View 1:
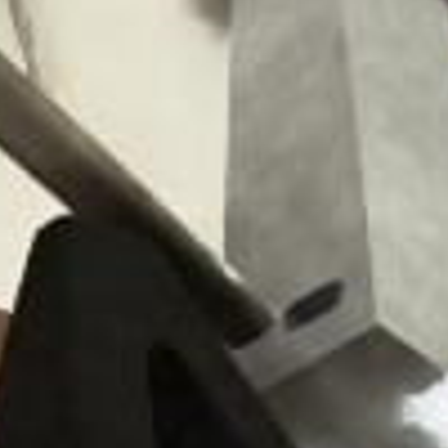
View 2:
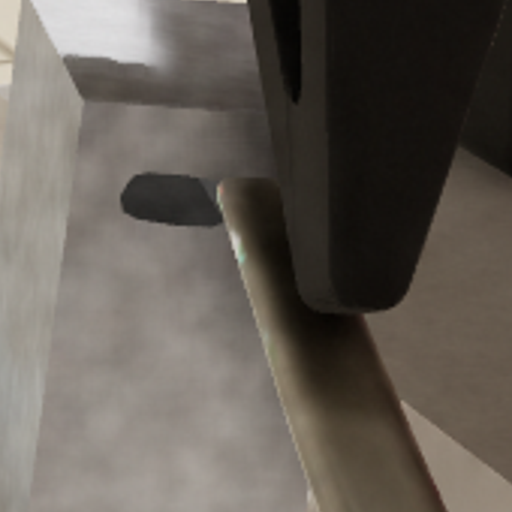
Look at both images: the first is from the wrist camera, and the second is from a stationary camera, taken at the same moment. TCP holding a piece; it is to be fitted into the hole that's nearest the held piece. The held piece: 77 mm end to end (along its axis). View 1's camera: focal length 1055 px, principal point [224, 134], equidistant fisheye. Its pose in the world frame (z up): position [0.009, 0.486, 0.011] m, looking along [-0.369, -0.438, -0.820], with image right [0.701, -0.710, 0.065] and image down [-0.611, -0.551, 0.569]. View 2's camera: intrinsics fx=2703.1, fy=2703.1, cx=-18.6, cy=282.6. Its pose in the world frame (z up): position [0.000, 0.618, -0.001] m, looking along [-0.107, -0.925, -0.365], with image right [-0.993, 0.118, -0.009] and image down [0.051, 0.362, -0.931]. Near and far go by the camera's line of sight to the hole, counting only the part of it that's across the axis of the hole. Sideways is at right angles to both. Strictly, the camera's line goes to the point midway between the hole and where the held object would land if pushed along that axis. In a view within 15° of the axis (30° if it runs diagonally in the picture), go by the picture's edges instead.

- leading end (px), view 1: [260, 337]
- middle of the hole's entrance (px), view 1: [313, 305]
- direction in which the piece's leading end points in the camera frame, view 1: [0.73, 0.66, 0.20]
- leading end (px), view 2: [261, 185]
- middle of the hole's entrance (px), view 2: [176, 200]
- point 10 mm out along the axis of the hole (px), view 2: [201, 243]
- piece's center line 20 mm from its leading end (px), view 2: [323, 337]
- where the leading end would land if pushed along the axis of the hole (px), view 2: [255, 177]
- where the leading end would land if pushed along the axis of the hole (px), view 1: [273, 346]
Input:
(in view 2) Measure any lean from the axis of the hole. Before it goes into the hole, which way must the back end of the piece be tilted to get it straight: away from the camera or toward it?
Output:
The back end must be tilted 14° toward the camera.
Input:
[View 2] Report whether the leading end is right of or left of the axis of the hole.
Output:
right
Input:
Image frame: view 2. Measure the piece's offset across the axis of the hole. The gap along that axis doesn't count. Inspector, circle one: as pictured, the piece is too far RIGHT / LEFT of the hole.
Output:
Right
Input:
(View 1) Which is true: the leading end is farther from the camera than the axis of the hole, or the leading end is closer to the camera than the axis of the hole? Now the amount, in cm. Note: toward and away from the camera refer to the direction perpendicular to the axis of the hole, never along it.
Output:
0.19 cm farther
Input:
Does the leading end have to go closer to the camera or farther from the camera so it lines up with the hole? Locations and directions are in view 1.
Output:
closer
